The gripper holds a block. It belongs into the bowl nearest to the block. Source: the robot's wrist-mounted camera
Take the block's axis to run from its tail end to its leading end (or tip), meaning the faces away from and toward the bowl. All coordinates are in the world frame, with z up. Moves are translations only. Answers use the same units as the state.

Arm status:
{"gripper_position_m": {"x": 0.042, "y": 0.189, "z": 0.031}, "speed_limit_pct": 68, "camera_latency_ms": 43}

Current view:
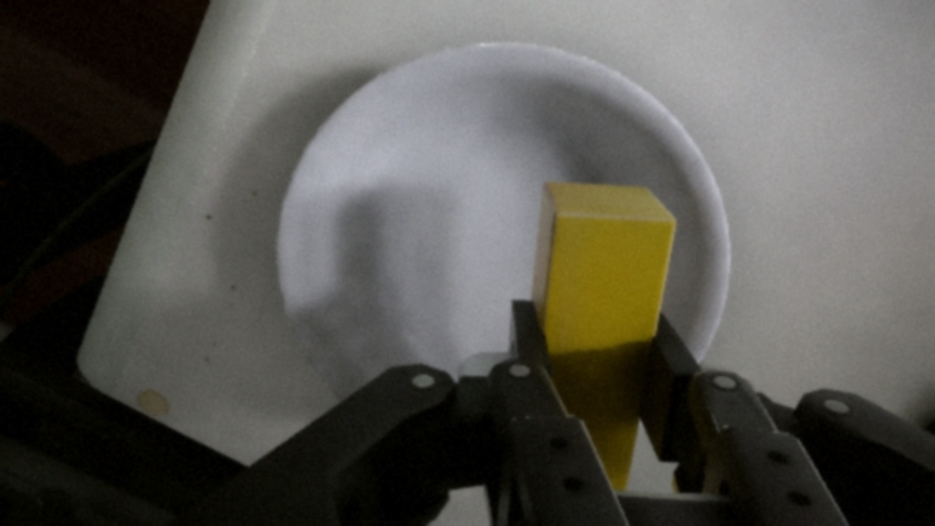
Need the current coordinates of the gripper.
{"x": 0.042, "y": 0.189, "z": 0.031}

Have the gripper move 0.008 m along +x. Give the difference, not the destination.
{"x": 0.008, "y": 0.000, "z": 0.000}
